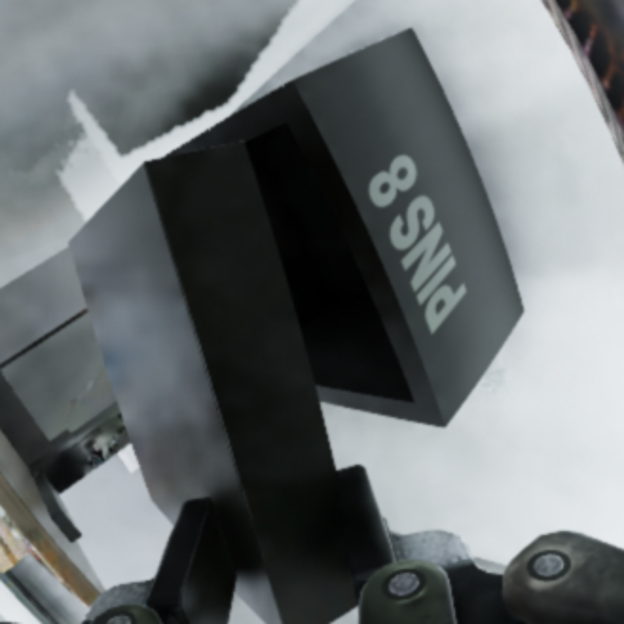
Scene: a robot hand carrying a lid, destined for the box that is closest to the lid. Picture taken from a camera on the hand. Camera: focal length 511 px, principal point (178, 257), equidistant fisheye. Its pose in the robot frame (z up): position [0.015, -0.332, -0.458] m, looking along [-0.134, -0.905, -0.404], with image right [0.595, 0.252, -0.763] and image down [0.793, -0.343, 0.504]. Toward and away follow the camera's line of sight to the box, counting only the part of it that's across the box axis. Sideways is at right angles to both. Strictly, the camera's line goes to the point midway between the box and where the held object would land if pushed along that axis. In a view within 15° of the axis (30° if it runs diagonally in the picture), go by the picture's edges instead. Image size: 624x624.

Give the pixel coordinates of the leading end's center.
(212, 377)
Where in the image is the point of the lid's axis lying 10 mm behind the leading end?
(179, 390)
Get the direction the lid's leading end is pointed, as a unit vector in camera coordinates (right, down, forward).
[0.90, -0.27, 0.35]
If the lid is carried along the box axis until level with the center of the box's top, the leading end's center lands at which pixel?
(301, 304)
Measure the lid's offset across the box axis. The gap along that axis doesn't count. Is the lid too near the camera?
Yes
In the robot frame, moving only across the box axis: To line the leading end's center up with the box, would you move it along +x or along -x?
-x
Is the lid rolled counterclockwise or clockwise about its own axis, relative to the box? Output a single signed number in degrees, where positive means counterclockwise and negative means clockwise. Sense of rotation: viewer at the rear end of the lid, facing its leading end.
3
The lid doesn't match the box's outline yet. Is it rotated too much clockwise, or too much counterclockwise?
It's rotated too much counterclockwise.
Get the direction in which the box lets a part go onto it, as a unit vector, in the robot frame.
[0.00, 0.00, -1.00]
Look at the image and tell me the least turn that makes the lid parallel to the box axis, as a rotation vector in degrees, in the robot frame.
[0, 16, 0]
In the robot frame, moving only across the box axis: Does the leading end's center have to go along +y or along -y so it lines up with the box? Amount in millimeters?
8.1 mm -y
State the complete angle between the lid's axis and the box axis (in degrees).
16
